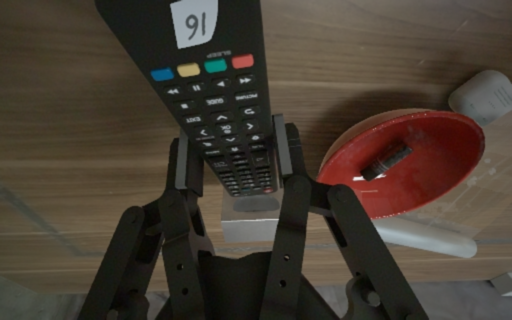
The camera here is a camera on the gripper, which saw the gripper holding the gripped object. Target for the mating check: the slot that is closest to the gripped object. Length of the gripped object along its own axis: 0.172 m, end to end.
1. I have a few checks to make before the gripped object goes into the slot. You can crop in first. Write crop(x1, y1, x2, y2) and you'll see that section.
crop(60, 0, 370, 310)
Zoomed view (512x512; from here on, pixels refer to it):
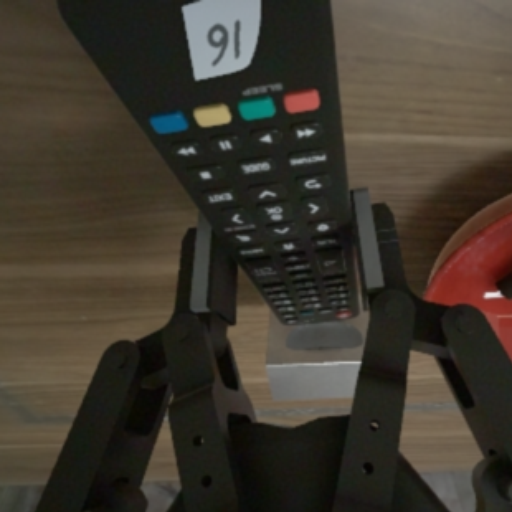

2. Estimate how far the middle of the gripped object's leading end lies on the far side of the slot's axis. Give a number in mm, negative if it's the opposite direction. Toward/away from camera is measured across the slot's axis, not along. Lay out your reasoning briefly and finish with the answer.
Leading end at (320, 313), slot at (324, 335)
Gap along the axis ≈ 21.7 mm
Pushed straight in, it lands at (321, 335)
Its miss has a component of 0.3 px to the near side
Scale that way ≈ 1.38 px/mm
Offset = 0.3 / 1.38 = 0.2 mm
Answer: -0.2

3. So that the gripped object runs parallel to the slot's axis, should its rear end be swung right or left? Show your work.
Leading end at (320, 313)
50 mm back along its center line: (306, 270)
If it were straight, that would be at (320, 246)
The difference has a component of 13.8 px left
At about 2.19 px/mm, that's 13.8 / 2.19 = 6.3 mm
Its rear end leans asin(6.3 / 50) = 7° that way, so its leading end points right
Answer: right

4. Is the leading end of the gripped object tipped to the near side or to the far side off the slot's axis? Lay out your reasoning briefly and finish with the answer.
Leading end at (320, 313)
50 mm back along its center line: (306, 270)
If it were straight, that would be at (320, 246)
The difference has a component of 20.4 px to the near side
At about 1.5 px/mm, that's 20.4 / 1.5 = 13.6 mm
Its rear end leans asin(13.6 / 50) = 16° that way, so its leading end points to the far side
Answer: far side
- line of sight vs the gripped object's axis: 24 degrees
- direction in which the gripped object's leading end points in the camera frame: [0.13, 0.50, 0.86]
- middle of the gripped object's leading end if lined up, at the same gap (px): (324, 313)
